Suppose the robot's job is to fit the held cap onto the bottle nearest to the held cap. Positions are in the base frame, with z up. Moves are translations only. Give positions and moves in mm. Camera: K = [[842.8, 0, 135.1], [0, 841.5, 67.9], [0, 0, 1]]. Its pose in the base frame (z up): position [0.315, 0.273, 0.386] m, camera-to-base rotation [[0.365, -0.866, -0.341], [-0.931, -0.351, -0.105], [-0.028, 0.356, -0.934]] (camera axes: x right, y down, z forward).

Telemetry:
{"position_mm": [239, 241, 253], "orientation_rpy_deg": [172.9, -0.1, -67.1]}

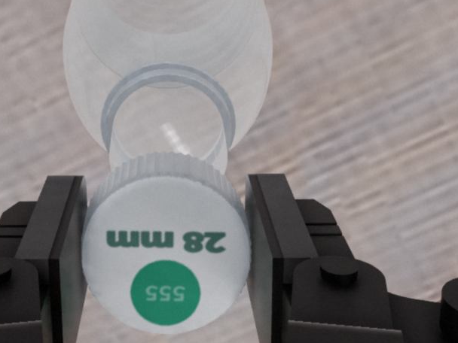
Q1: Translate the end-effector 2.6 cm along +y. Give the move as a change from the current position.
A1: [0, 26, 0]
